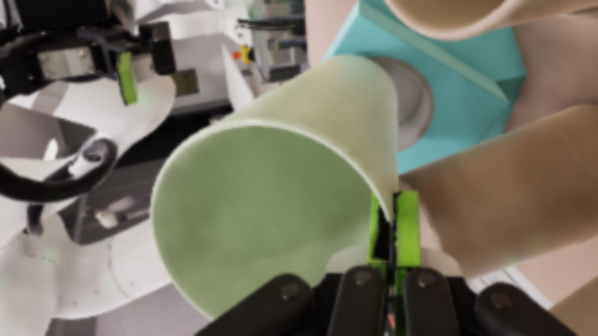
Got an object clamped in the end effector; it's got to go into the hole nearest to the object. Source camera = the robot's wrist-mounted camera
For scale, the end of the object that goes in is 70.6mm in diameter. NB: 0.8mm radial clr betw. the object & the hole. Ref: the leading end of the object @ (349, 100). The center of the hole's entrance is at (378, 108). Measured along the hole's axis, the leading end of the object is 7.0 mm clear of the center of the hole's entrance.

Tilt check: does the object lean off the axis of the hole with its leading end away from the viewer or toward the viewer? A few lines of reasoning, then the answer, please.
Leading end at (349, 100)
50 mm back along its center line: (335, 126)
If it were straight, that would be at (347, 137)
The difference has a component of 10.4 px toward the viewer
At about 1.47 px/mm, that's 10.4 / 1.47 = 7.1 mm
Its rear end leans asin(7.1 / 50) = 8° that way, so its leading end points away from the viewer
Final answer: Away

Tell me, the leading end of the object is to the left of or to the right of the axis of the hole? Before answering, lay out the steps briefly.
Leading end at (349, 100), hole at (378, 108)
Gap along the axis ≈ 7.0 mm
Pushed straight in, it lands at (350, 95)
Its miss has a component of 28.7 px to the left
Scale that way ≈ 1.39 px/mm
Offset = 28.7 / 1.39 = 20.6 mm
Final answer: Left

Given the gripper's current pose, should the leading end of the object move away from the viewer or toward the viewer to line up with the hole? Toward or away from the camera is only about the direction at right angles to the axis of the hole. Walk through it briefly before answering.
Leading end at (349, 100), hole at (378, 108)
Gap along the axis ≈ 7.0 mm
Pushed straight in, it lands at (350, 95)
Its miss has a component of 12.8 px toward the viewer
Scale that way ≈ 1.24 px/mm
Offset = 12.8 / 1.24 = 10.3 mm
Final answer: Away

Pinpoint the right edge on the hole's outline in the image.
(428, 108)

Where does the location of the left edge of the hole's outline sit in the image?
(329, 108)

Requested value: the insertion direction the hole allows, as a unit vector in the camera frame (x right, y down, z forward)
[0.00, -0.39, 0.92]

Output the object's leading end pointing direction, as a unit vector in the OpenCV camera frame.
[0.14, -0.25, 0.96]

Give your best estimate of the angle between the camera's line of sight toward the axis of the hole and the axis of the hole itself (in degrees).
27

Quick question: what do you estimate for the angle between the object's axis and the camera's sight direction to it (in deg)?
20

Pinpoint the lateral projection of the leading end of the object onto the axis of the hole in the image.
(379, 113)
